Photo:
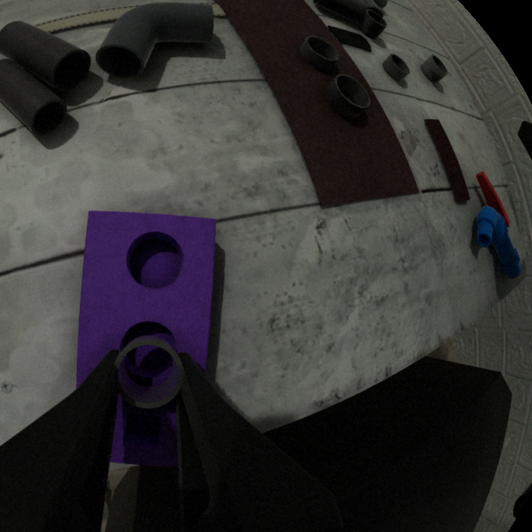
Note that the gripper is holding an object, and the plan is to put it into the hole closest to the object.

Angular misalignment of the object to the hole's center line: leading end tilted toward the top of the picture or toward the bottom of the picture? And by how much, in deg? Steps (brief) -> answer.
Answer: Leading end at (148, 363)
20 mm back along its center line: (148, 372)
If it were straight, that would be at (147, 376)
The difference has a component of 3.9 px toward the top of the picture
At about 2.86 px/mm, that's 3.9 / 2.86 = 1.4 mm
Its rear end leans asin(1.4 / 20) = 4° that way, so its leading end points toward the bottom of the picture
Final answer: 4° down
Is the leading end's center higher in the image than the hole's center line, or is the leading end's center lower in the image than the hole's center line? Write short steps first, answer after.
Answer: Leading end at (148, 363), hole at (148, 349)
Gap along the axis ≈ 3.2 mm
Pushed straight in, it lands at (148, 361)
Its miss has a component of 12.0 px toward the bottom of the picture
Scale that way ≈ 2.37 px/mm
Offset = 12.0 / 2.37 = 5.1 mm
Final answer: Lower
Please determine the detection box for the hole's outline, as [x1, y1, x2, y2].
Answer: [119, 321, 177, 377]
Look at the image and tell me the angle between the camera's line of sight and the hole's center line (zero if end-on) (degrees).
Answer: 10
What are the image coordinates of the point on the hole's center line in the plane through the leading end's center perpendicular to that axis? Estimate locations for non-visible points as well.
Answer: (148, 351)
